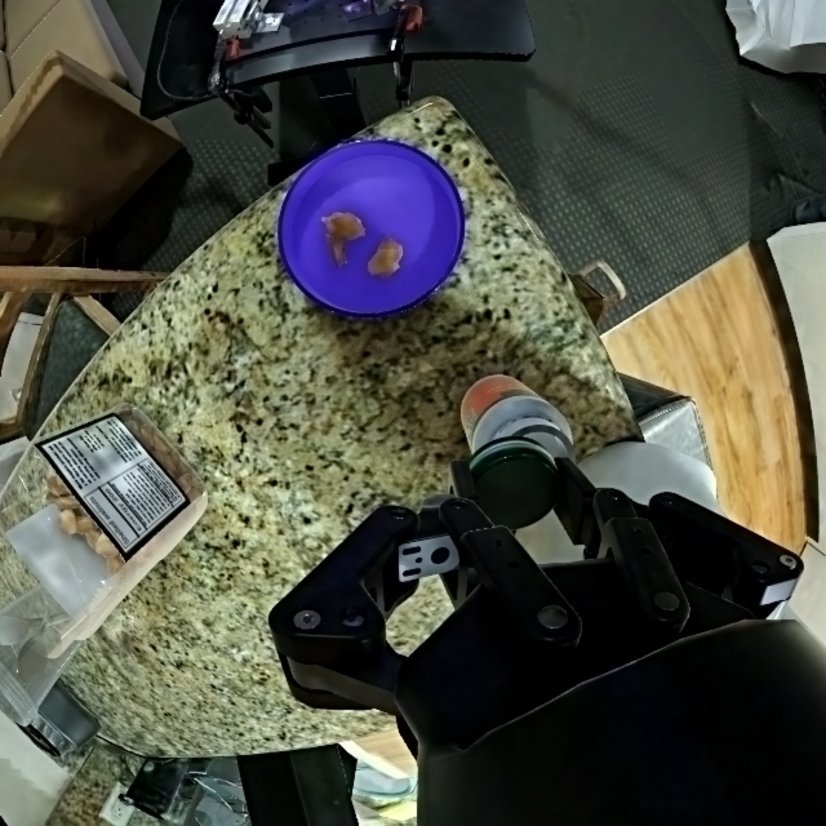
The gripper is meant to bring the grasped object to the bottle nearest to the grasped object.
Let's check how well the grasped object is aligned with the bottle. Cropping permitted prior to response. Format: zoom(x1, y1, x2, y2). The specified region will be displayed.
zoom(350, 380, 590, 620)
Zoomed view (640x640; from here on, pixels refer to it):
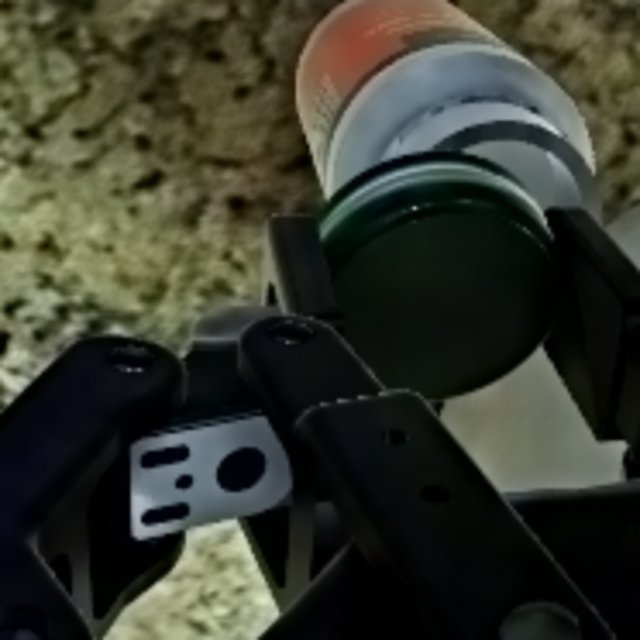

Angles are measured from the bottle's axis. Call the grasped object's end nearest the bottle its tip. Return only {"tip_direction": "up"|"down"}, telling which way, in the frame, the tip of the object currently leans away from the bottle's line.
{"tip_direction": "up"}

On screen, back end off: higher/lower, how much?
Lower, 14°
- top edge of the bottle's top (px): (506,119)
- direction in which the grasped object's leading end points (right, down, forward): [0.02, -0.46, 0.89]
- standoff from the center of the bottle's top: 7 mm
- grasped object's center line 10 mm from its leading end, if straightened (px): (437,282)
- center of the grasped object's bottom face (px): (424,256)
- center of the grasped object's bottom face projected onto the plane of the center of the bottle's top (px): (416,240)
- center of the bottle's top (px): (496,229)
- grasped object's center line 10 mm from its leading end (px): (435,295)
